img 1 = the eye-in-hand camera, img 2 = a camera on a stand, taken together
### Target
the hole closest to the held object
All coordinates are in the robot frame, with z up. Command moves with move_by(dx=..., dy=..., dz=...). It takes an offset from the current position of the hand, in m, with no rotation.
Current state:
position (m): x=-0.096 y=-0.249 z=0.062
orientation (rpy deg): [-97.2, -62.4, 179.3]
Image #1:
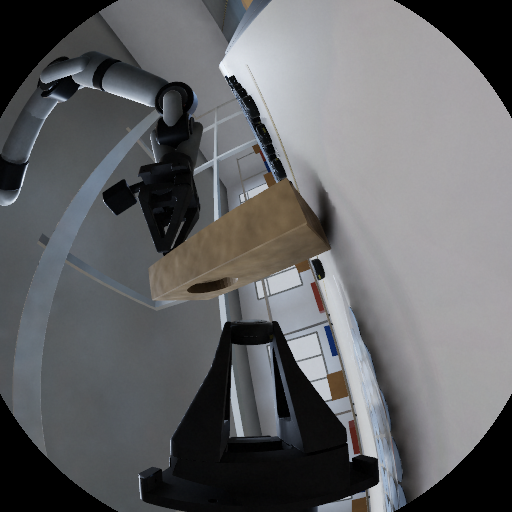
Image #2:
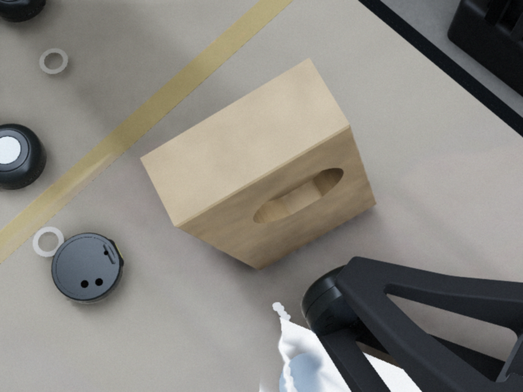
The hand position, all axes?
x=-0.096 y=-0.249 z=0.062
